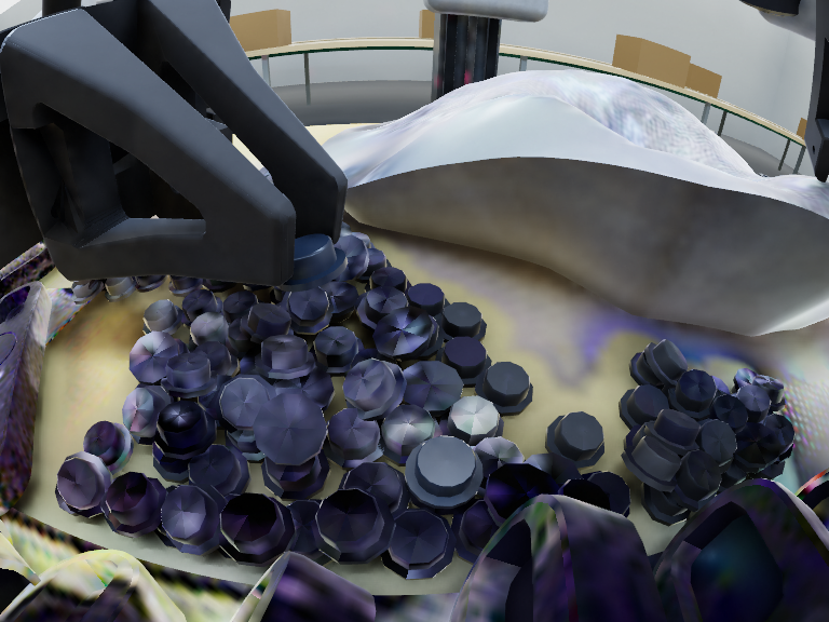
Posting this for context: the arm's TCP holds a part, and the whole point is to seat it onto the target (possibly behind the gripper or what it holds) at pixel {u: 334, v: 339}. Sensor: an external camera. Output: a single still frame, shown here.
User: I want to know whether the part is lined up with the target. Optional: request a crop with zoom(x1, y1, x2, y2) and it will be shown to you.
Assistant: zoom(250, 180, 470, 400)
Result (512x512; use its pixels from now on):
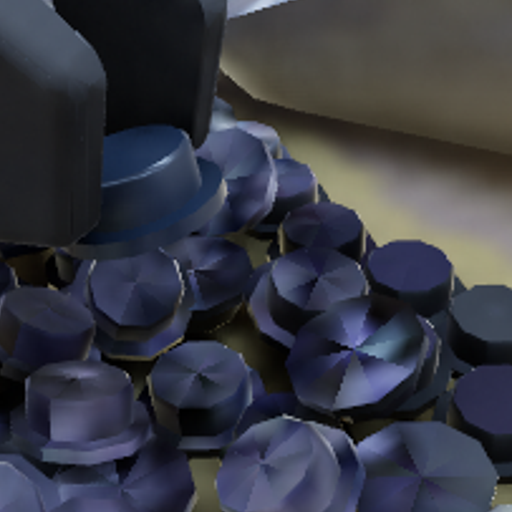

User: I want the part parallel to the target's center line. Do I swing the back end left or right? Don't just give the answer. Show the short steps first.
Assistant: Lower end at (142,212)
10 mm back along its center line: (102,89)
If it were straight, that would be at (124,93)
The difference has a component of 21.8 px left
At about 14.44 px/mm, that's 21.8 / 14.44 = 1.5 mm
Its back end leans asin(1.5 / 10) = 9° that way, so its lower end points right
Answer: right

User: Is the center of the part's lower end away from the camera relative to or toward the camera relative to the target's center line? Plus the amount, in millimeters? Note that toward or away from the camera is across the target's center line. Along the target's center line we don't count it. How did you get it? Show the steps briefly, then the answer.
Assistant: Lower end at (142,212), target at (197,372)
Gap along the axis ≈ 22.6 mm
Pushed straight on, it lands at (178,417)
Its miss has a component of 42.0 px toward the camera
Scale that way ≈ 7.78 px/mm
Offset = 42.0 / 7.78 = 5.4 mm
Answer: 5.4 mm toward

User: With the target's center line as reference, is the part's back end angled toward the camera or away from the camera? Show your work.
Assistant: If it were straight, the part would be seen about 56° from end-on
It's seen about 66° from end-on
Its back end leans 66 - 56 = 10° away from the camera, so its lower end points toward the camera
Answer: away

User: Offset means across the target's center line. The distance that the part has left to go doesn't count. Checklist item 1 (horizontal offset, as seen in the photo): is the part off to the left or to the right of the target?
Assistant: Left

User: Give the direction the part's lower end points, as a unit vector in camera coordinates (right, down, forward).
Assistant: [0.16, 0.81, 0.56]
